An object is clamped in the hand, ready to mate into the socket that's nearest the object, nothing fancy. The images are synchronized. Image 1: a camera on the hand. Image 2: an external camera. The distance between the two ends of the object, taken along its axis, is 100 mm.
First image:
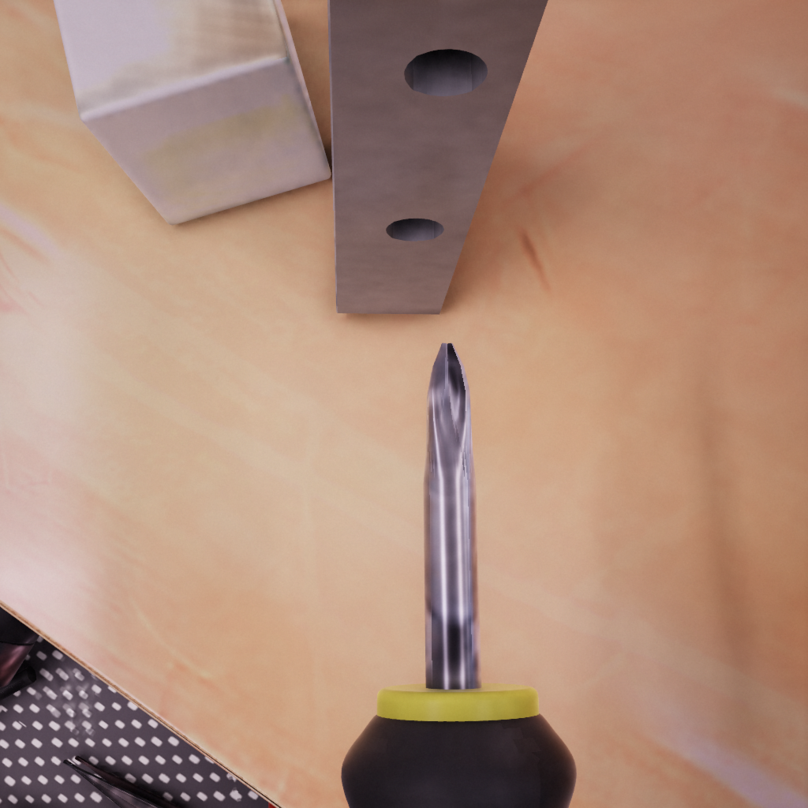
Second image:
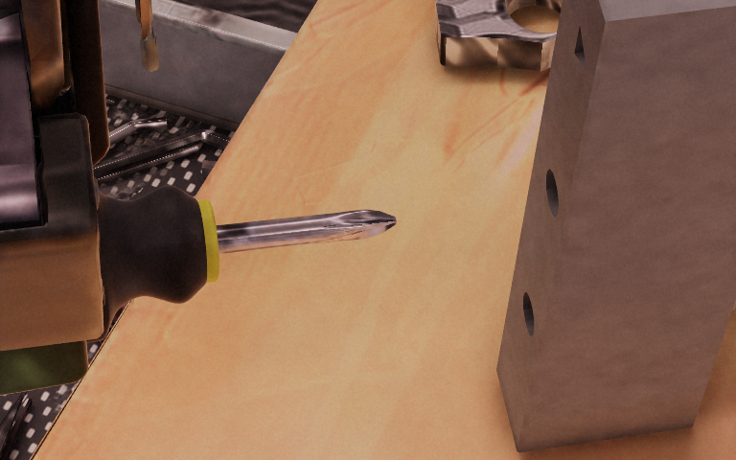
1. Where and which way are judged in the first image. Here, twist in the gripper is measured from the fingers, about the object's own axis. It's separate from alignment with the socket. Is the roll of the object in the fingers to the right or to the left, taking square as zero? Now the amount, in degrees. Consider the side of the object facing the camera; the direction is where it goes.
7 degrees right

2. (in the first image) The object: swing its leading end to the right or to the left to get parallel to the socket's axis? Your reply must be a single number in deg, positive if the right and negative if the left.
0

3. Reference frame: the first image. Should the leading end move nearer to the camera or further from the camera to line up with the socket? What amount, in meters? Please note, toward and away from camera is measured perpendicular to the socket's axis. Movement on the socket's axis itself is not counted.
0.003 m nearer

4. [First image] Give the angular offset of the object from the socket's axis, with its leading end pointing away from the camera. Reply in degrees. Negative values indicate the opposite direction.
2

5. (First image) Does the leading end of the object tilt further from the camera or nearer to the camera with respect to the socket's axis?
Further

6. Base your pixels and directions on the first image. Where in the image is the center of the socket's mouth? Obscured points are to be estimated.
[445, 74]

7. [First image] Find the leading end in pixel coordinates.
[446, 344]

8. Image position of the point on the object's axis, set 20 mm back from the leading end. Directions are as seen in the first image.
[449, 520]

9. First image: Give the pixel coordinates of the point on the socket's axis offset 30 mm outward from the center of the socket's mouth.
[449, 317]

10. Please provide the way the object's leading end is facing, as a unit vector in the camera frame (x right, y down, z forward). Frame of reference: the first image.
[-0.01, -0.97, 0.24]

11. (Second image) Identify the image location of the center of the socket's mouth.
[552, 193]

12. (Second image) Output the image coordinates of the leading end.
[395, 220]

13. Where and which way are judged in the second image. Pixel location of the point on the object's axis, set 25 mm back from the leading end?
[273, 233]

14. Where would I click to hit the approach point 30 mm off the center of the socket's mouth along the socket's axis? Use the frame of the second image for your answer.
[407, 212]

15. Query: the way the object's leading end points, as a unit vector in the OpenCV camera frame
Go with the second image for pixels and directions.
[0.98, -0.11, 0.16]

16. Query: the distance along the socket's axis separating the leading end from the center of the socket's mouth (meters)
0.032

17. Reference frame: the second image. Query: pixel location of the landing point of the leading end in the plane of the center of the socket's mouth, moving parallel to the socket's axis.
[550, 200]

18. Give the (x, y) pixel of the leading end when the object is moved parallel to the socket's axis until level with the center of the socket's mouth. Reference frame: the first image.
[442, 86]
